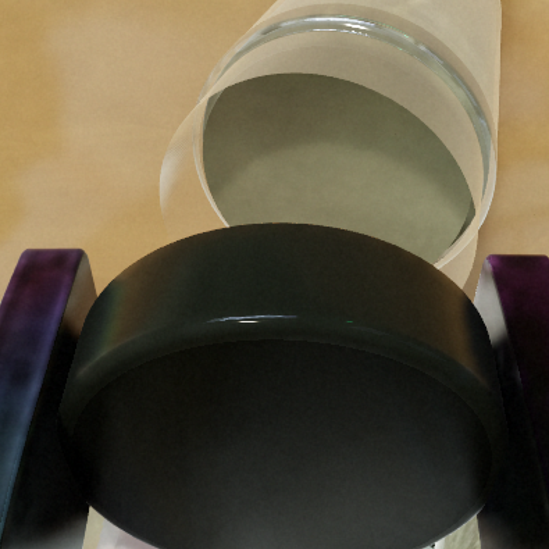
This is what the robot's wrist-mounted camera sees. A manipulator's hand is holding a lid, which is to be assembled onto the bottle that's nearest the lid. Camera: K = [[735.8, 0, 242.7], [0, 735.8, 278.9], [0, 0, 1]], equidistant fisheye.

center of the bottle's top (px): (333, 177)
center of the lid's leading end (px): (284, 386)
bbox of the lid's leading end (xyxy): [78, 220, 491, 493]
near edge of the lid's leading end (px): (352, 228)
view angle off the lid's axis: 51°
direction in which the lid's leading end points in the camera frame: [0.07, -0.67, 0.74]
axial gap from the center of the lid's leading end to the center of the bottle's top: 30 mm
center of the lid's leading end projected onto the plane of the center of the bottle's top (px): (343, 231)
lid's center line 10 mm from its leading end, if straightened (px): (257, 456)
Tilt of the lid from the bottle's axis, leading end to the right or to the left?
left
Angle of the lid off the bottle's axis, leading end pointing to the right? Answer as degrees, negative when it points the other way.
-14
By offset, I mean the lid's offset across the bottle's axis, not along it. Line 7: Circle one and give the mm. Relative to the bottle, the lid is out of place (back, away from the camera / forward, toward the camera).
Back, away from the camera, 8 mm
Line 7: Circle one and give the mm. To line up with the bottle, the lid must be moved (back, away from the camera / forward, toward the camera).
Forward, toward the camera, 8 mm
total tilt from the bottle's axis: 14°
